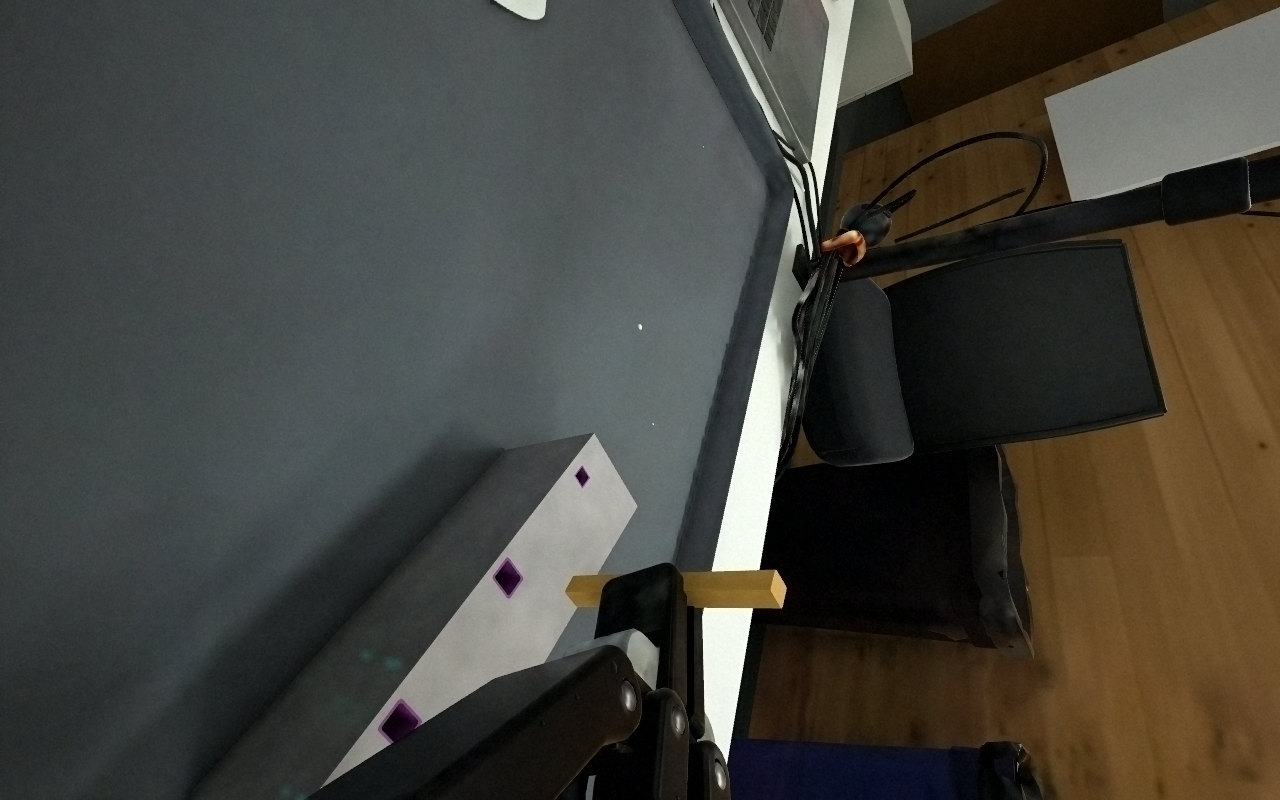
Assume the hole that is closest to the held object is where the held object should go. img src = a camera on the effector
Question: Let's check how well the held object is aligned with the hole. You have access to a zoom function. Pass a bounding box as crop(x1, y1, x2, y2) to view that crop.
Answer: crop(440, 490, 640, 690)
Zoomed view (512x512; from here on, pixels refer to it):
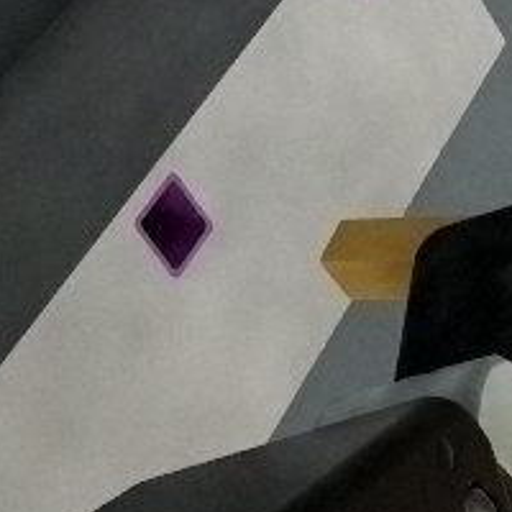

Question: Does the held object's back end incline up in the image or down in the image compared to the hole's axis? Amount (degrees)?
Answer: 0.3 degrees up

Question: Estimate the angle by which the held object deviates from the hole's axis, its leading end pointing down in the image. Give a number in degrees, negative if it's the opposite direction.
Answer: 0.3

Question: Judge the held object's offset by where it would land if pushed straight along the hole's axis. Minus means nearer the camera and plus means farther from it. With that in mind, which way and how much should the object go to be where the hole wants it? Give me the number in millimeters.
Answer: +1.6 mm

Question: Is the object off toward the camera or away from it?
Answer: toward
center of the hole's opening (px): (174, 225)
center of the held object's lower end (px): (346, 259)
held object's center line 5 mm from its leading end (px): (380, 258)
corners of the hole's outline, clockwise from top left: (173, 178), (208, 226), (175, 272), (139, 223)
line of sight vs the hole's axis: 41.7 degrees
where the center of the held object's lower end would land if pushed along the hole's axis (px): (163, 259)
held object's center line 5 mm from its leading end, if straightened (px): (380, 259)
